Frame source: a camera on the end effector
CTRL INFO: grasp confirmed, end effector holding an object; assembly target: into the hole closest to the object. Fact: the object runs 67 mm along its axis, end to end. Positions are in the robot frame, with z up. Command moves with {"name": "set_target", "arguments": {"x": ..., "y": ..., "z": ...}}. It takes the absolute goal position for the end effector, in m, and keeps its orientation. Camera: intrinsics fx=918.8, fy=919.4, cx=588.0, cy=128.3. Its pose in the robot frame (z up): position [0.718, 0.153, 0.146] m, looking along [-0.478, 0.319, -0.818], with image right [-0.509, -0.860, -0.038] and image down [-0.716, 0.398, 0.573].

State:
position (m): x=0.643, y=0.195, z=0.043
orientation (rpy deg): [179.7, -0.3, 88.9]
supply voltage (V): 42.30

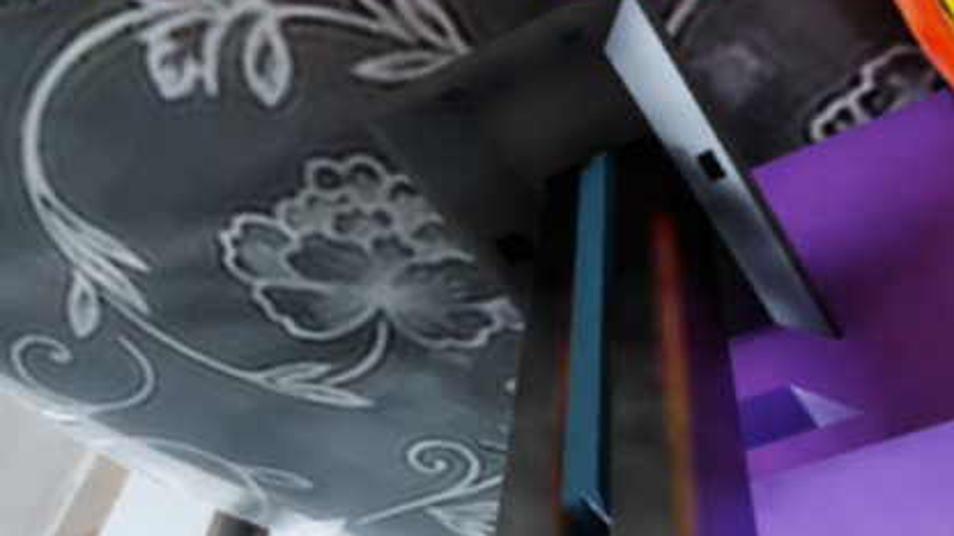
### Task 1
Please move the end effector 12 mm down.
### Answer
{"name": "set_target", "arguments": {"x": 0.643, "y": 0.195, "z": 0.031}}
